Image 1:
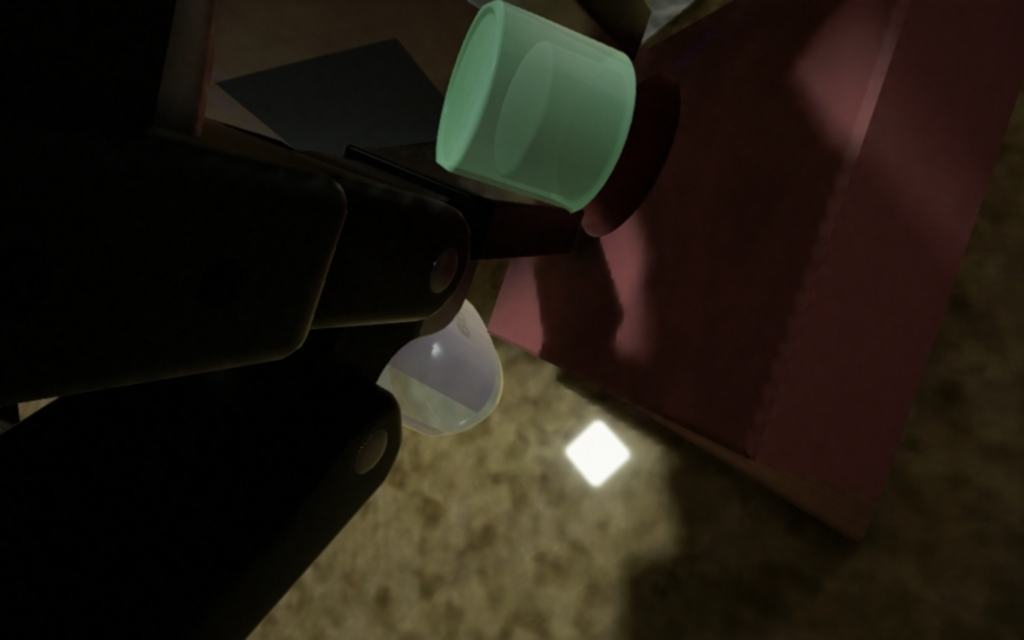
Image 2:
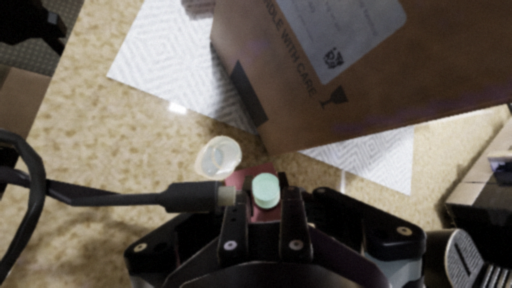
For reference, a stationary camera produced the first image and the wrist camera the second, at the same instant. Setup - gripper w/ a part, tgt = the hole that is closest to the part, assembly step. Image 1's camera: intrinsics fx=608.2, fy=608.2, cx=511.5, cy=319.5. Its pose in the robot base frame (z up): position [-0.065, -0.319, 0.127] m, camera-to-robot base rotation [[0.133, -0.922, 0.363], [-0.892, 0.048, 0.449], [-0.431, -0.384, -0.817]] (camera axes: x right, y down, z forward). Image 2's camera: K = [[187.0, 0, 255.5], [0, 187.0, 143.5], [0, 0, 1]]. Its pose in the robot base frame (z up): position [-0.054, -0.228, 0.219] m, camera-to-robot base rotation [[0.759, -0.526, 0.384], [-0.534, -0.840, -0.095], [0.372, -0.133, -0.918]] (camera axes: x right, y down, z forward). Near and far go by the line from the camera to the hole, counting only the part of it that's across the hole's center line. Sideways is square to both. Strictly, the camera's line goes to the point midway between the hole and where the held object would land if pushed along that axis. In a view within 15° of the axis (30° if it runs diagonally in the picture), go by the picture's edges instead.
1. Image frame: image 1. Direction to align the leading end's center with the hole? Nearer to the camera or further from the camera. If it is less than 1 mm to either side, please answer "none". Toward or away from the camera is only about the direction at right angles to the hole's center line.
none

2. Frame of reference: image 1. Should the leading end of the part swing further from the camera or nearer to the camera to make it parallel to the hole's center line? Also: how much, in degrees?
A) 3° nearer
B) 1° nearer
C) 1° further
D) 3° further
A

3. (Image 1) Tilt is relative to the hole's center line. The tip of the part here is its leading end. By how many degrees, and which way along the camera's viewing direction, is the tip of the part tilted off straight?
3° away from the camera

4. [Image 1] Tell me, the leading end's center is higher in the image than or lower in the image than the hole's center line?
higher

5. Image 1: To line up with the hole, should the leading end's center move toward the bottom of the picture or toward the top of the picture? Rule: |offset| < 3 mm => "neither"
neither

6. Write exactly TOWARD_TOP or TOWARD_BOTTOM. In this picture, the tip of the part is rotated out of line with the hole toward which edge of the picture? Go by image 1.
TOWARD_TOP
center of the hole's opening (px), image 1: [624, 156]
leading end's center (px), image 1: [590, 135]
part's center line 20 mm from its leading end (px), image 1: [467, 90]
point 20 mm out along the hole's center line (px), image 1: [509, 102]
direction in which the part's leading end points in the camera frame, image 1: [0.91, 0.20, 0.37]
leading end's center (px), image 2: [266, 195]
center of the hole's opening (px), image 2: [265, 198]
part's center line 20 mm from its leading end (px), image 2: [265, 186]
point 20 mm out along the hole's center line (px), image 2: [266, 188]
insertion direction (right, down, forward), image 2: [0.02, 0.65, 0.76]
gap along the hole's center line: 7 mm
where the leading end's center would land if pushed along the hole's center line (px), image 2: [266, 198]
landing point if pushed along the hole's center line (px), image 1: [626, 152]

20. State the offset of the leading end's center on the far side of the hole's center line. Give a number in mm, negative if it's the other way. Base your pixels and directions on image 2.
0
